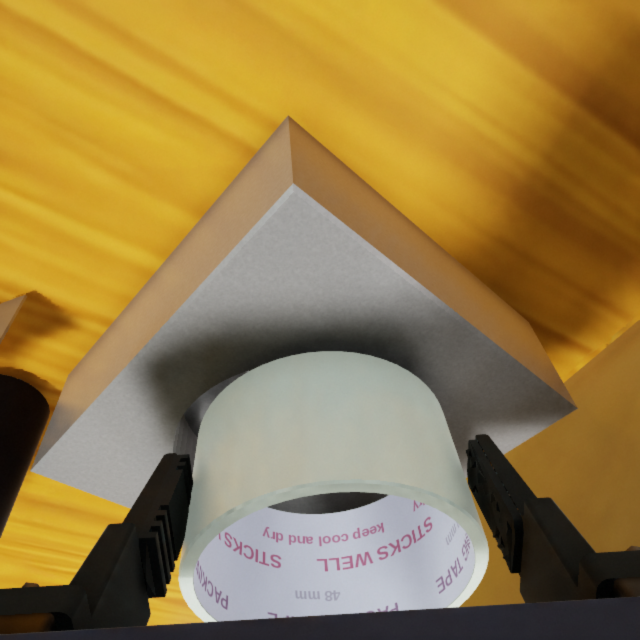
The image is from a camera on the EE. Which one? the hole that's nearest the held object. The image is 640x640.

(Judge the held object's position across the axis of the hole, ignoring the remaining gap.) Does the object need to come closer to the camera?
No.
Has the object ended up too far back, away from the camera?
No
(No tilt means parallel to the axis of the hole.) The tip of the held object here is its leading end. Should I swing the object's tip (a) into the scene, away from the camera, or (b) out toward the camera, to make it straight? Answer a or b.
b
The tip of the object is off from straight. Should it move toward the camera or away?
toward
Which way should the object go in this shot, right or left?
It should go left.
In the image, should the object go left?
Yes
